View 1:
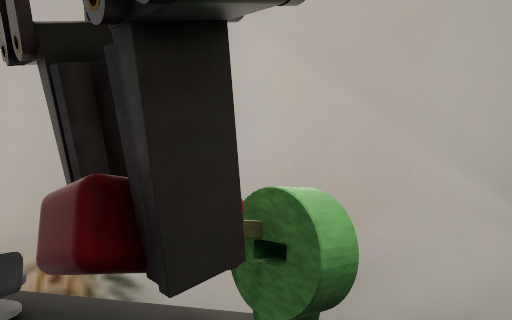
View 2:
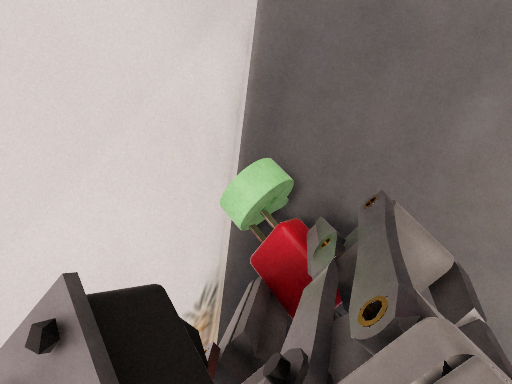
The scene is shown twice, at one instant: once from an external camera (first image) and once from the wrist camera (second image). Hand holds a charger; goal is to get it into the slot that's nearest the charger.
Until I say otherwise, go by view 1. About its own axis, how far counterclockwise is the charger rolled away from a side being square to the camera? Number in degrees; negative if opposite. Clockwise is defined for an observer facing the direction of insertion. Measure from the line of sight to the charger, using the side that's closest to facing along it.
5.1
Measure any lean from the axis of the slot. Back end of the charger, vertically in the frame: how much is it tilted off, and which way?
4.0°, up
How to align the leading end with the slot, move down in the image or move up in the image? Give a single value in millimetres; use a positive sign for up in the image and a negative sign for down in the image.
-7.8
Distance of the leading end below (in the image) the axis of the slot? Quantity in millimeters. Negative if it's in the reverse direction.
-7.8
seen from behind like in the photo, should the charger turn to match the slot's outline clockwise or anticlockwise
clockwise
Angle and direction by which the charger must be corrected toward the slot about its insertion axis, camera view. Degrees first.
10.3° clockwise
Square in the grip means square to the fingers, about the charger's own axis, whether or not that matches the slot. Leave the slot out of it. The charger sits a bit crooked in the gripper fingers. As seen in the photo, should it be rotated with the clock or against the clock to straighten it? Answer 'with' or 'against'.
with
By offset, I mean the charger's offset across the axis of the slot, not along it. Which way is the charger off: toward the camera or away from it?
Away from the camera, 6.9 mm.
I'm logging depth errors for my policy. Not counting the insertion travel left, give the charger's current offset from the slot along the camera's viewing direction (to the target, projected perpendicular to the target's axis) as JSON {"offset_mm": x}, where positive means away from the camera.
{"offset_mm": 6.9}
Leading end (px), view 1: (249, 231)
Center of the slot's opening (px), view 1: (269, 252)
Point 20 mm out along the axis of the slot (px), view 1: (222, 258)
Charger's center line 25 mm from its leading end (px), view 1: (189, 229)
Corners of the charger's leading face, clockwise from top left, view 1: (236, 223), (263, 220), (264, 239), (236, 241)
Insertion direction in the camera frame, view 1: [0.73, 0.07, 0.68]
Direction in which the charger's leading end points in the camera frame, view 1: [0.73, 0.14, 0.67]
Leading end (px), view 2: (257, 218)
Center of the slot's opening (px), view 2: (267, 206)
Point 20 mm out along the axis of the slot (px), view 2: (290, 229)
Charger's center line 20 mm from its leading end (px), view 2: (278, 243)
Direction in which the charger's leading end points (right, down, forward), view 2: [-0.62, -0.69, 0.38]
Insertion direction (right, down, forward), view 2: [-0.65, -0.69, 0.32]
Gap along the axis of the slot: 1.8 mm
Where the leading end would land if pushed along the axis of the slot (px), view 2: (255, 216)
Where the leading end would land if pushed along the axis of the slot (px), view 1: (253, 230)
